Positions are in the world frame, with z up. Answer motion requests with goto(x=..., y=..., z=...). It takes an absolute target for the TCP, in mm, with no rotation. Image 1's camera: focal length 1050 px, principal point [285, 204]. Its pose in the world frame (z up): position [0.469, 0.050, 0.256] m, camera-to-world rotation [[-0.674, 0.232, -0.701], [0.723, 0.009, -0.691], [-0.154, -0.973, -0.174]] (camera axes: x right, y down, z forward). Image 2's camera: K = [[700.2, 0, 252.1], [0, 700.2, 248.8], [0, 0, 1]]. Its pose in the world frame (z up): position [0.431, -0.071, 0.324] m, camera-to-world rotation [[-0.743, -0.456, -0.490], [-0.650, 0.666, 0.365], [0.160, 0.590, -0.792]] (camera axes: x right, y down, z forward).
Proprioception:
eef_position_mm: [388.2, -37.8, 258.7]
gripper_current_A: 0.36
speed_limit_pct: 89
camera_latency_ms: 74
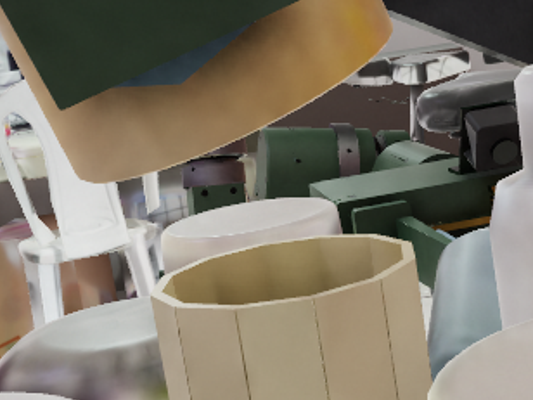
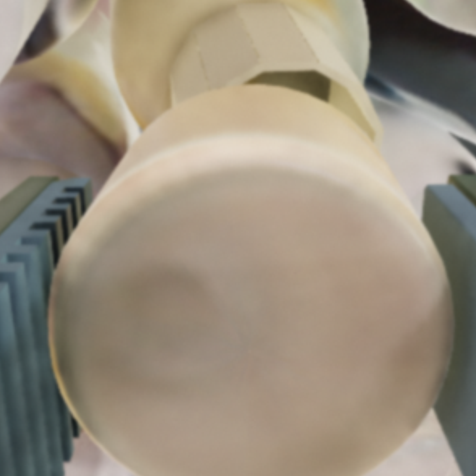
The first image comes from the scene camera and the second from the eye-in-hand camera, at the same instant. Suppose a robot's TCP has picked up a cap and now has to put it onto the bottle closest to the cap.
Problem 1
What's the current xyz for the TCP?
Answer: [388.2, -37.8, 258.7]
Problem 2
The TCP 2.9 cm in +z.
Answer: goto(x=388.2, y=-37.8, z=287.7)
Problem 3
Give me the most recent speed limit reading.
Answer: 89%
